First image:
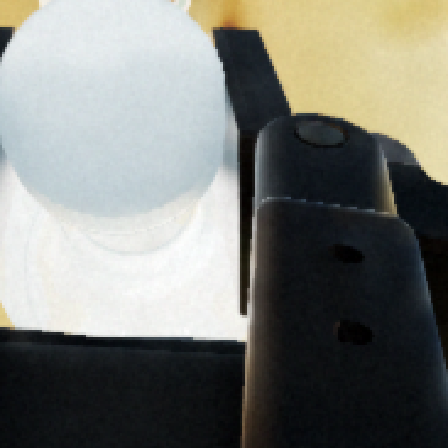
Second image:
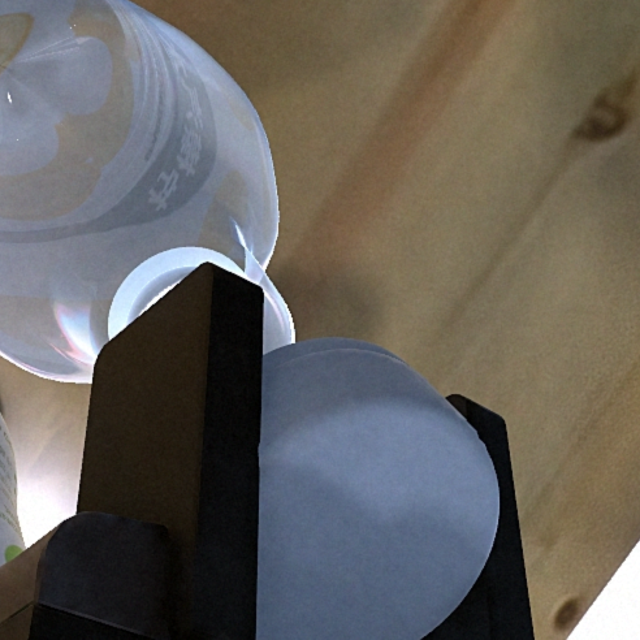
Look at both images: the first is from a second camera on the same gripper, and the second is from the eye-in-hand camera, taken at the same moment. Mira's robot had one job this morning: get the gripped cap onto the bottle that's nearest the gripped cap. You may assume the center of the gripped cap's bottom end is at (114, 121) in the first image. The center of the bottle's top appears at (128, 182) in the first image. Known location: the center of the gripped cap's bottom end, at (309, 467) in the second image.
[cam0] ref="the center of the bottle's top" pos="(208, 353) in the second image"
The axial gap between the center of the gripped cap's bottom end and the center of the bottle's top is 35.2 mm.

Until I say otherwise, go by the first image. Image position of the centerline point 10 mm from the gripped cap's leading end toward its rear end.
(110, 102)
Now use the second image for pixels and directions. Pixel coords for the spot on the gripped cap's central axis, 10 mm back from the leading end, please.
(347, 516)
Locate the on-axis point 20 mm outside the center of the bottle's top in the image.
(258, 422)
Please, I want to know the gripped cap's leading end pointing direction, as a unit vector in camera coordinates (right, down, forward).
[-0.33, -0.29, 0.90]
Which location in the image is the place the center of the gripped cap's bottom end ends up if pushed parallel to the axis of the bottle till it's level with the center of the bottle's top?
(211, 336)
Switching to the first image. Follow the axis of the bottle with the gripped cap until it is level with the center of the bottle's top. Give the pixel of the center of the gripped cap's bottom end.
(122, 168)
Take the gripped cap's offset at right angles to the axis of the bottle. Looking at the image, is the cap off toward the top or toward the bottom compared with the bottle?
It's off toward the top of the image.
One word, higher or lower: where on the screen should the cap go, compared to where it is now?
lower
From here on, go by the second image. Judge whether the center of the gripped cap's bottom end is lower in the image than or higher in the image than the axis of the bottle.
higher
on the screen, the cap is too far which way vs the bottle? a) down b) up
b
